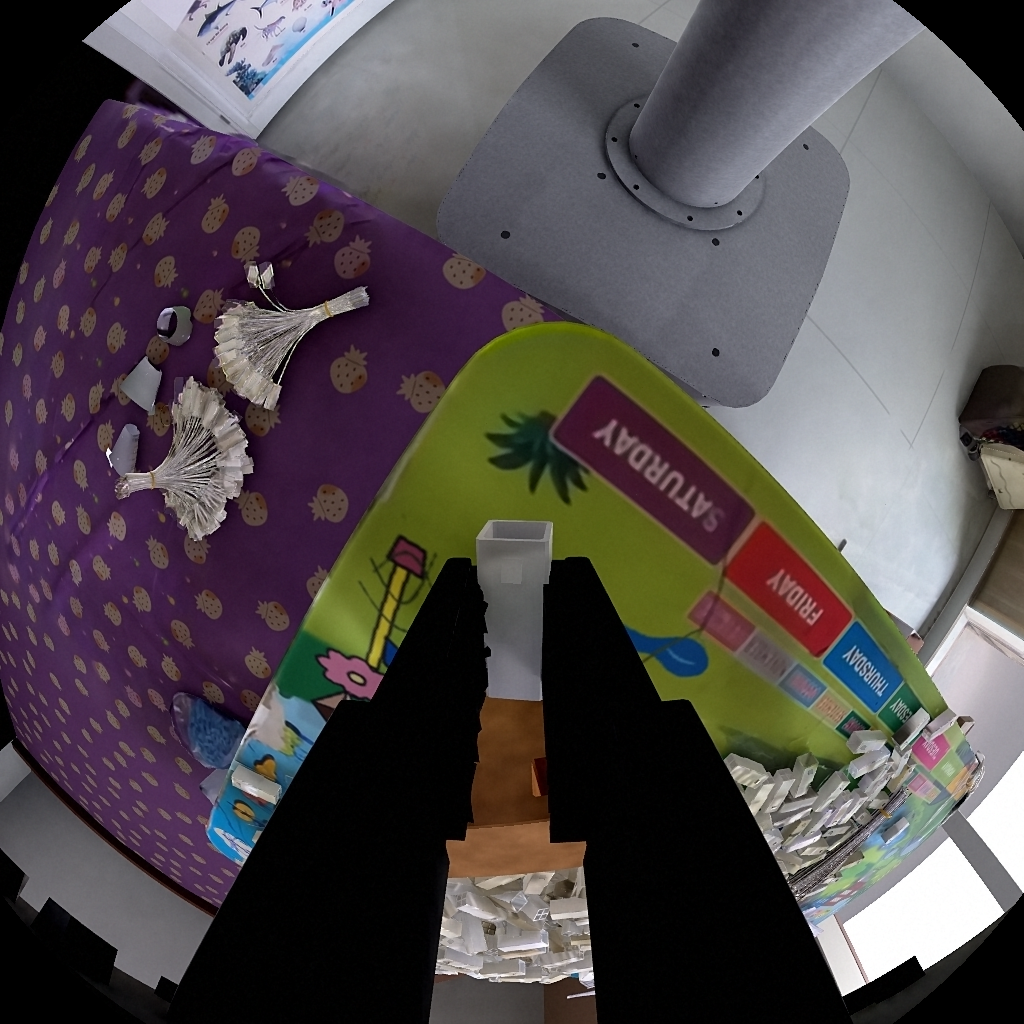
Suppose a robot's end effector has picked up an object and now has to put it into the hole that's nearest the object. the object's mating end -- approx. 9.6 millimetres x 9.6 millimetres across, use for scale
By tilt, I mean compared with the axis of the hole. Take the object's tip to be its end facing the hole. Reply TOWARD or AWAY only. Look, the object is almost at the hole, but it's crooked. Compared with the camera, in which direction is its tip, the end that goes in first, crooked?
AWAY
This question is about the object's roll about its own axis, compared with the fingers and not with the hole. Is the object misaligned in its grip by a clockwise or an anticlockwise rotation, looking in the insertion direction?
Clockwise
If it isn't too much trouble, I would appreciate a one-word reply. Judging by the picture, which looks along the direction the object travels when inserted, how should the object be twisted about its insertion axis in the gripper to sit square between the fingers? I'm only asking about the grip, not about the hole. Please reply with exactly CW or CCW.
CCW
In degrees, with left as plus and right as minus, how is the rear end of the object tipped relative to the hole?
-11°
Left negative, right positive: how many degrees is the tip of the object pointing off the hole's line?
-11°
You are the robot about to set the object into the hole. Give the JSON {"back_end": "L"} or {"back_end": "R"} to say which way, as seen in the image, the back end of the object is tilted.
{"back_end": "R"}
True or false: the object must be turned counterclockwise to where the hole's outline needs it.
True
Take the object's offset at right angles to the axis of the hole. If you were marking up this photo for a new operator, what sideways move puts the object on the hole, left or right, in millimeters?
Right, 3.2 mm
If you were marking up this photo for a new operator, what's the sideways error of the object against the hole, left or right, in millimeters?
Left, 3.2 mm
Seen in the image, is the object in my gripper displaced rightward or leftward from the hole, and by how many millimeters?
Leftward, 3.2 mm
